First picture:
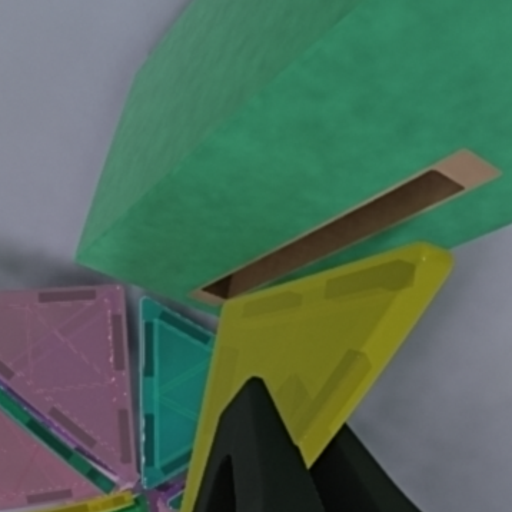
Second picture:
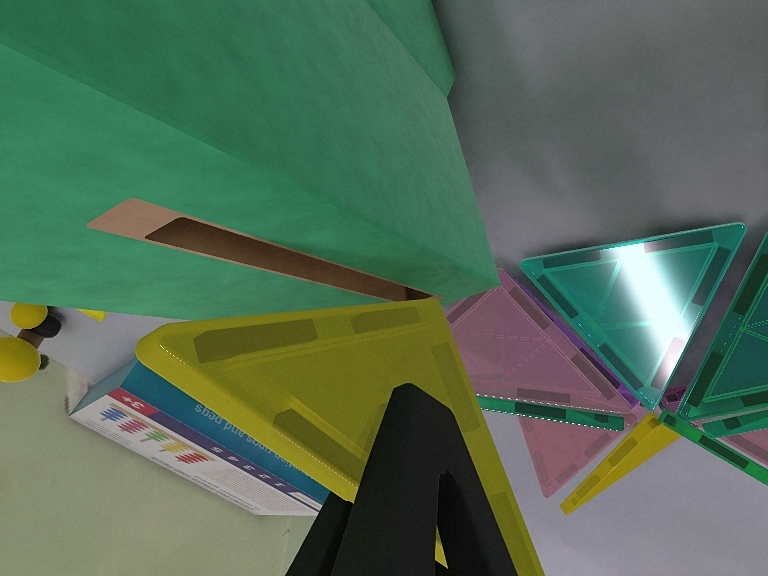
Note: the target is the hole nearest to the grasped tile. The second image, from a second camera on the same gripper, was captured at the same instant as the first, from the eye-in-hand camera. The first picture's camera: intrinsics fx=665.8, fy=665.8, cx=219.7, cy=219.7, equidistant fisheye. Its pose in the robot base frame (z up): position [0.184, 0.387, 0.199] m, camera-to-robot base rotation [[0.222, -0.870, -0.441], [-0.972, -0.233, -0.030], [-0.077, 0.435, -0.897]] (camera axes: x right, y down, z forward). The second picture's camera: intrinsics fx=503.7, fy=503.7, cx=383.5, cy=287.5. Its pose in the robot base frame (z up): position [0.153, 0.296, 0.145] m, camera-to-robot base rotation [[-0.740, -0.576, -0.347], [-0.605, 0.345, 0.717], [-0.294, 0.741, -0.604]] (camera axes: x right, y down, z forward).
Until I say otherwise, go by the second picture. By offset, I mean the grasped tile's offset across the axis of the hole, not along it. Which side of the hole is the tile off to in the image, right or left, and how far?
Left, 1 mm

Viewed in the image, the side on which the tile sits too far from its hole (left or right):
Left

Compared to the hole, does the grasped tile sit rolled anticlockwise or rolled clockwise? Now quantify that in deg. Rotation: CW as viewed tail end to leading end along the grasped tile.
Anticlockwise, 5 deg

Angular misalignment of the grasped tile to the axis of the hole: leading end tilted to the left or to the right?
Left

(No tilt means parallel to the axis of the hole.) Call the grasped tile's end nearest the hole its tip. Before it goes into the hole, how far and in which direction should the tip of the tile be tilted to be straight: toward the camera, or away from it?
4° away from the camera

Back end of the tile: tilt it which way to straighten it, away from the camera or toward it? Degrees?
Toward the camera, 4°

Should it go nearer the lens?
No

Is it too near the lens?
Yes
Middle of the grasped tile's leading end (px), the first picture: (311, 281)
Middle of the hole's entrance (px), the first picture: (306, 250)
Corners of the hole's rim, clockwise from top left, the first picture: (199, 289), (433, 168), (466, 188), (226, 299)
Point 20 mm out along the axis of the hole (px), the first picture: (289, 352)
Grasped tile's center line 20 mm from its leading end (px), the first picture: (291, 392)
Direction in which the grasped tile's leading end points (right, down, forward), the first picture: [0.20, -0.93, 0.31]
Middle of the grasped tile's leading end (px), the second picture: (335, 311)
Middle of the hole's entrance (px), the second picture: (335, 276)
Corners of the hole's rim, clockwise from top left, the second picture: (141, 238), (180, 216), (434, 295), (408, 304)
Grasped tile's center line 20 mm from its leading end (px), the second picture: (373, 423)
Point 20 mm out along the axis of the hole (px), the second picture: (357, 384)
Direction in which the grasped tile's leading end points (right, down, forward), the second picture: [-0.34, -0.92, 0.18]
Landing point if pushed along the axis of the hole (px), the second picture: (327, 273)
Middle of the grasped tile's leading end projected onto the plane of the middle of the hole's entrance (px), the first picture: (316, 246)

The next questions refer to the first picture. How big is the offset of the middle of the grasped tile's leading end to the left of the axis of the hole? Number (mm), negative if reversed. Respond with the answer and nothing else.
-2

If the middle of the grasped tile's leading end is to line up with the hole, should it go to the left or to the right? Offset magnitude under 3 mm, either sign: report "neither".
neither
